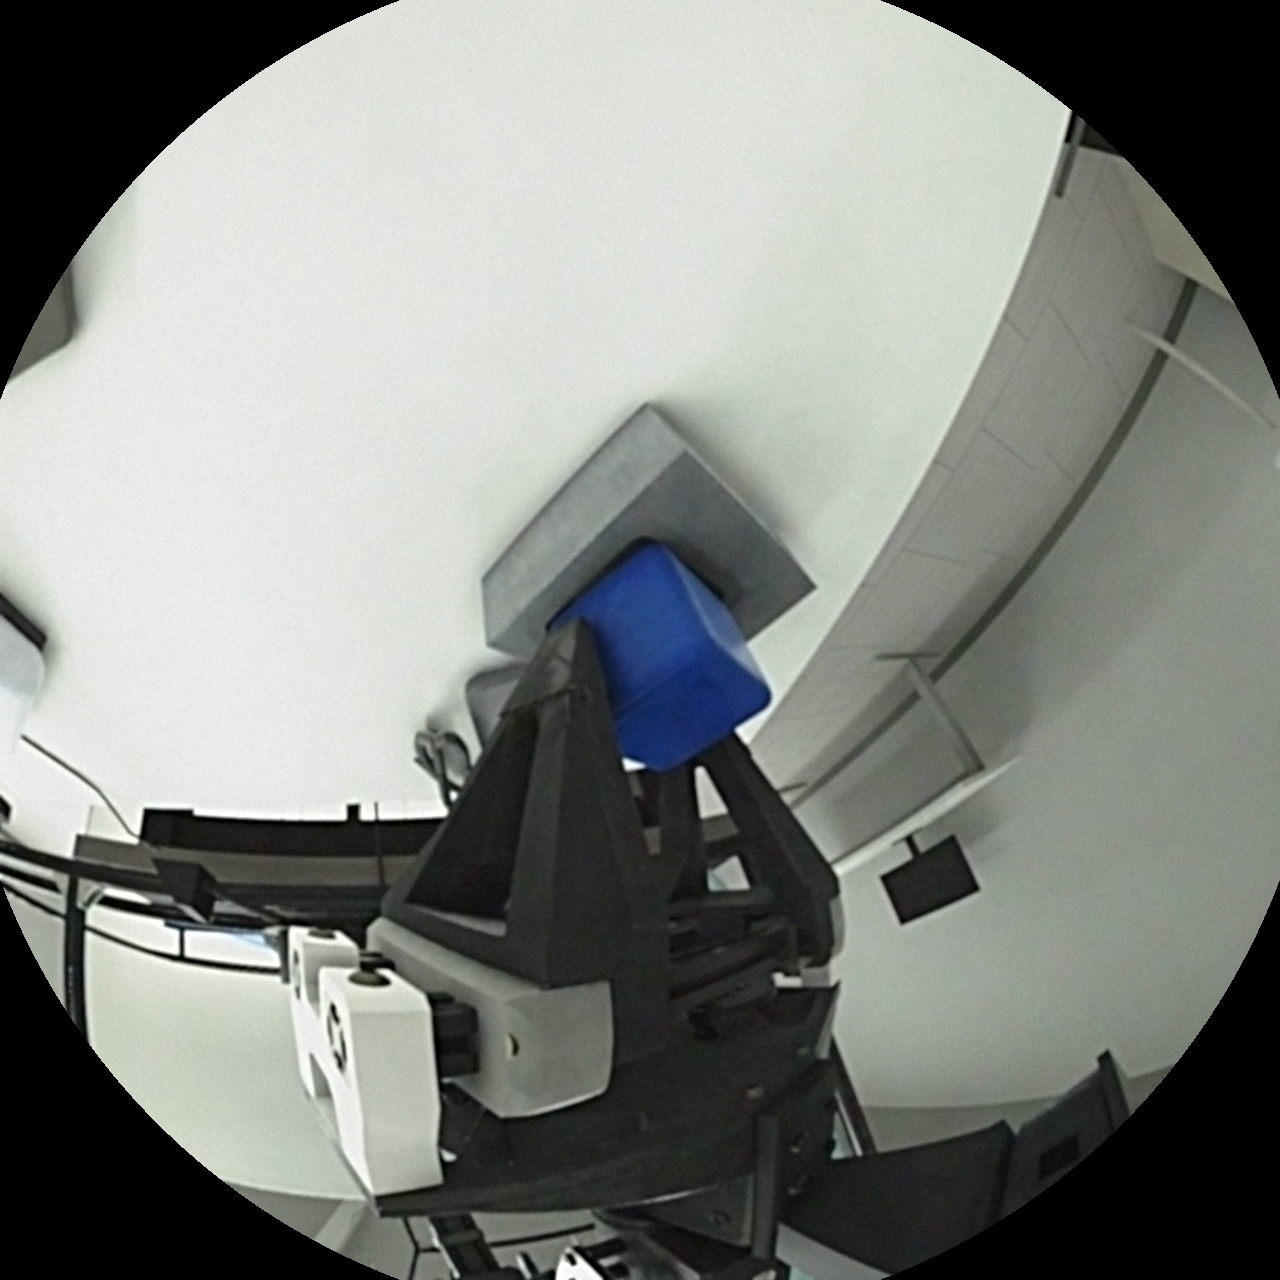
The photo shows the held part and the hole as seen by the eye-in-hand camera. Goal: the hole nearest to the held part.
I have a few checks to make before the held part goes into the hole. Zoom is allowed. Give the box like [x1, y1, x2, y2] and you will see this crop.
[490, 480, 800, 790]
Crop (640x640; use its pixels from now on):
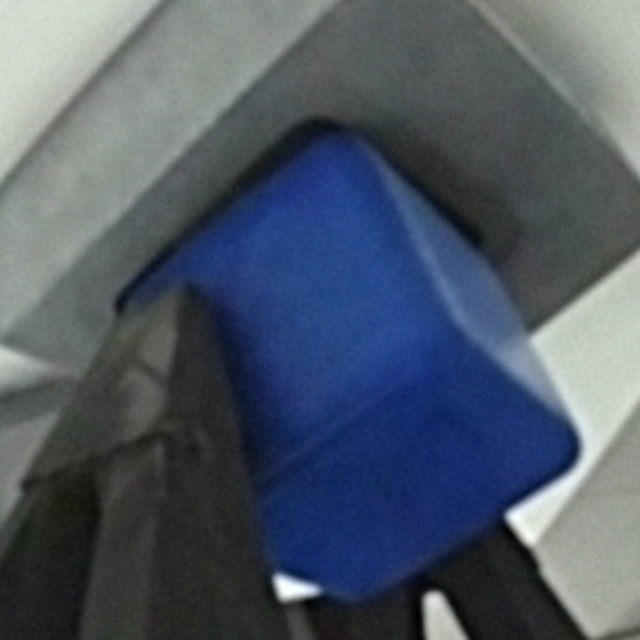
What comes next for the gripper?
Turn the held part 6° counterclockwise, as seen from its tail end. Then slide it straight in.
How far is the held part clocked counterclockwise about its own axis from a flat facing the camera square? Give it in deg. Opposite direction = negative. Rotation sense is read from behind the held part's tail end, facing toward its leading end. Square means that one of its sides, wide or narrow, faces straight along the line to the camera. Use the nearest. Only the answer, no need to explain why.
+23
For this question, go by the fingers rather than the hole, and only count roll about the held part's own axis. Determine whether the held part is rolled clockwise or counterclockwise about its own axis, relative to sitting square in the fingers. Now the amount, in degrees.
Clockwise, 6°
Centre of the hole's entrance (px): [306, 272]
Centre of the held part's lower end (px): [307, 275]
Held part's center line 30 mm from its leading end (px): [373, 445]
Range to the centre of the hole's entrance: 13.8 cm
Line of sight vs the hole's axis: 49°
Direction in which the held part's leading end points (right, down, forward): [-0.27, -0.73, 0.63]
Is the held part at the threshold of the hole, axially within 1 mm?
Yes
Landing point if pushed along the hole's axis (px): [305, 271]
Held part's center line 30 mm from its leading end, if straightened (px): [374, 447]
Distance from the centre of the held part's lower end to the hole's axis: 0.3 mm
